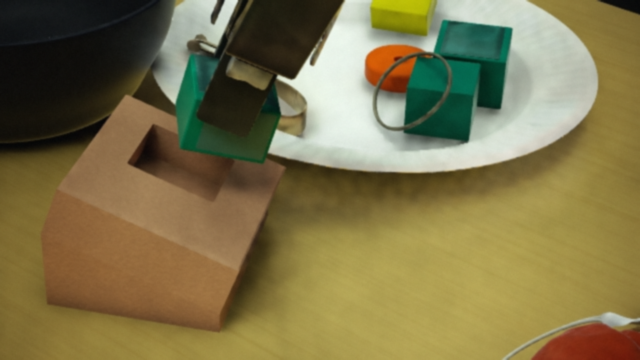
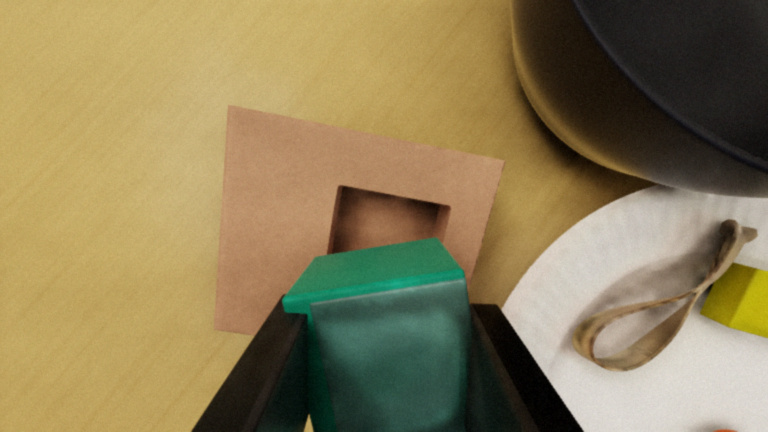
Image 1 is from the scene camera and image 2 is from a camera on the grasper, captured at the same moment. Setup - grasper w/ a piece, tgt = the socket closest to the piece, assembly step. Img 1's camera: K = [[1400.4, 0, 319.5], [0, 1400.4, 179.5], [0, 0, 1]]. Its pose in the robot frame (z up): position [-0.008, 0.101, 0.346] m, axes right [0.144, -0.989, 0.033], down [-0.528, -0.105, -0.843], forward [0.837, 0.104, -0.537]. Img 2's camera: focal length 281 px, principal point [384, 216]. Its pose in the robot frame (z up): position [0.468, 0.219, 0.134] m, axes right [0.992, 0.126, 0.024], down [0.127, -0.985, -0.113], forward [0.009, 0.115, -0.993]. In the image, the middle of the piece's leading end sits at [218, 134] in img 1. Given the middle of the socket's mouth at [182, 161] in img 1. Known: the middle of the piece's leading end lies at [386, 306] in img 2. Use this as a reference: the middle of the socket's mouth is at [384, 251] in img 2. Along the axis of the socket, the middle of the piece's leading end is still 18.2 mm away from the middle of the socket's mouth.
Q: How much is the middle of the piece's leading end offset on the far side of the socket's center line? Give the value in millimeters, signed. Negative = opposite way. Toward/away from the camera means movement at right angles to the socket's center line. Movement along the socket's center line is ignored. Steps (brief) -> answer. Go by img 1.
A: Img 1: leading end at [218, 134], socket at [182, 161]
Img 2: leading end at [386, 306], socket at [384, 251]
Let g be the gap along the axis, d the offset away from img 1's camera, and s the offset to the right in img 1
s ≈ 9.2 mm
In img 1 it looks 16.0 mm out along the axis: 0.85 g + 0.53 d - 0.01 s = 16.0
In img 2 it looks -0.3 mm across the axis (right is positive): 0.98 d - 0.17 s = -0.3
Solving: g = 18.1 mm, d = 1.3 mm
Answer: 1.3
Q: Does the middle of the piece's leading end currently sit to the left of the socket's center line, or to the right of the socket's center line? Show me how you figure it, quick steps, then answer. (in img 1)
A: Leading end at [218, 134], socket at [182, 161]
Gap along the axis ≈ 18.2 mm
Pushed straight in, it lands at [204, 168]
Its miss has a component of 22.5 px to the right
Scale that way ≈ 2.44 px/mm
Offset = 22.5 / 2.44 = 9.2 mm
Answer: right
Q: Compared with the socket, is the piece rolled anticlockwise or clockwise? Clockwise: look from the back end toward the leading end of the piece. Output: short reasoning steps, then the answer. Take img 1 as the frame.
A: Across its leading end, its midline runs from [176, 126] to [259, 141]
Matched to the socket, that would run from [178, 118] to [258, 149]
So it's rolled about 20° anticlockwise
Answer: anticlockwise
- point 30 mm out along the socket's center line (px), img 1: [206, 103]
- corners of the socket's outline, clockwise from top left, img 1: [153, 123], [235, 160], [213, 202], [126, 163]
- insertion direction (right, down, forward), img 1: [-0.37, 0.78, 0.51]
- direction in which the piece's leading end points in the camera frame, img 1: [-0.30, 0.79, 0.53]
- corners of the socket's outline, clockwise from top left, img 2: [337, 184], [452, 206], [426, 311], [320, 293]
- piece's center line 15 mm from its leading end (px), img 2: [387, 339]
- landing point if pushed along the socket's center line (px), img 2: [384, 277]
